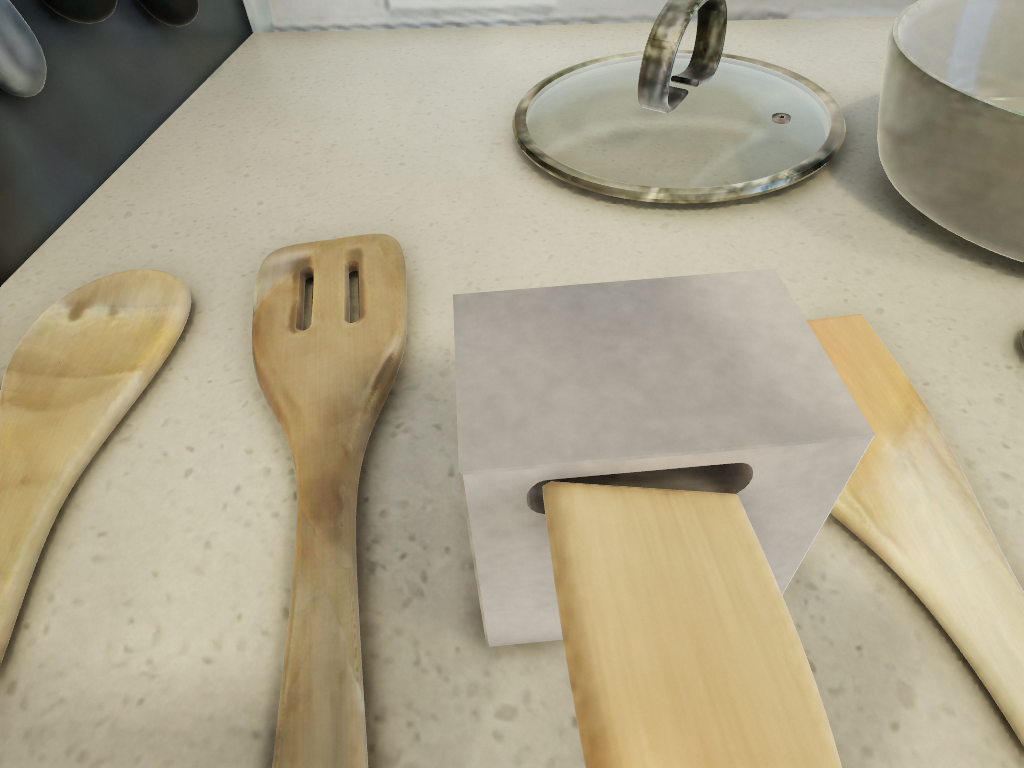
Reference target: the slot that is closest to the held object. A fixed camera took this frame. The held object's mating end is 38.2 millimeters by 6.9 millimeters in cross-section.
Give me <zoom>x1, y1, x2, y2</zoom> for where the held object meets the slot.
<zoom>430, 358, 840, 768</zoom>
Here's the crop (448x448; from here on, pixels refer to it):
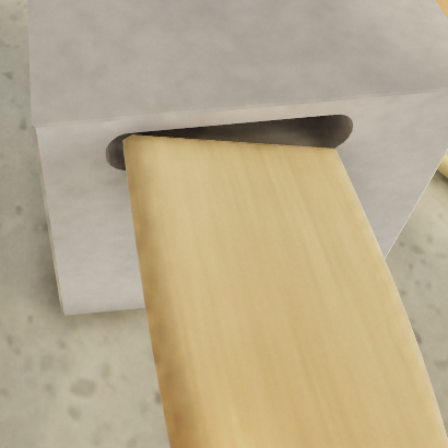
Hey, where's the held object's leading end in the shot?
[231, 146]
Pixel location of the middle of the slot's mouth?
[229, 143]
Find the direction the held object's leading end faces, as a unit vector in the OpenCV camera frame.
[-0.08, -0.61, 0.79]
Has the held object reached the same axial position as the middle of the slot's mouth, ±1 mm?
Yes
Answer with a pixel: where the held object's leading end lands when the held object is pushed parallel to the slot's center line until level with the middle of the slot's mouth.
[230, 143]
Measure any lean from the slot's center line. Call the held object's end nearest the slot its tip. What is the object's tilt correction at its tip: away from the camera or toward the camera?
The tip needs 8° toward the camera.
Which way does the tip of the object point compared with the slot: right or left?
Left
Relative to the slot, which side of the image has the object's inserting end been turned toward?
Left
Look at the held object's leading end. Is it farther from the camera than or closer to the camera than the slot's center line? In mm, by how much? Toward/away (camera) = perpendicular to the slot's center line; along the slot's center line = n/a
0 mm
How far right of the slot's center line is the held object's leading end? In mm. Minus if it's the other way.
0
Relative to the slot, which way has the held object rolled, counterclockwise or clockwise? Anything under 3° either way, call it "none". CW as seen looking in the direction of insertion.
Clockwise
